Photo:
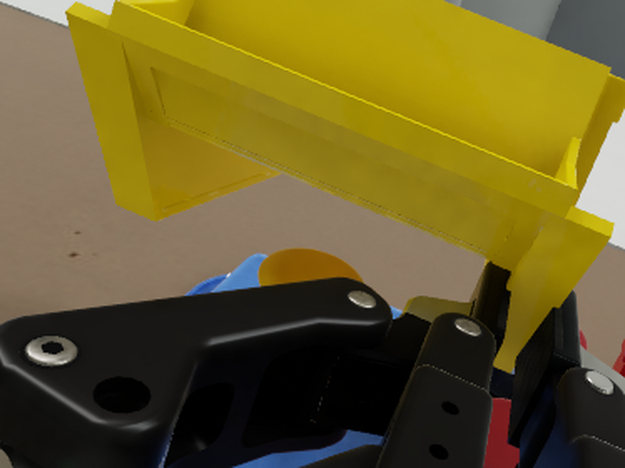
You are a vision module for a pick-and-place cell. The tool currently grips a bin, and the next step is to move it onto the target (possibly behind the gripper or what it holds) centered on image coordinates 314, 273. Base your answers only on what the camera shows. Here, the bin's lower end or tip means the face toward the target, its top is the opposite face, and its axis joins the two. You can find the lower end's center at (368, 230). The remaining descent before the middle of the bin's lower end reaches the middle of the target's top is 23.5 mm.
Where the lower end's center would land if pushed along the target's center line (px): (351, 284)

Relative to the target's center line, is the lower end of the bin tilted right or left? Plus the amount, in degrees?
Left, 4°

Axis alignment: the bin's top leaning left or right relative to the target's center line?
Right

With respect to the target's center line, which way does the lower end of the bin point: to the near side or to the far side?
Near side

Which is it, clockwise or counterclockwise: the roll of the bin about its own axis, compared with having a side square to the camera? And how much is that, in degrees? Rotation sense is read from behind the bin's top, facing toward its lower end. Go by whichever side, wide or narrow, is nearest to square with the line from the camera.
Clockwise, 7°
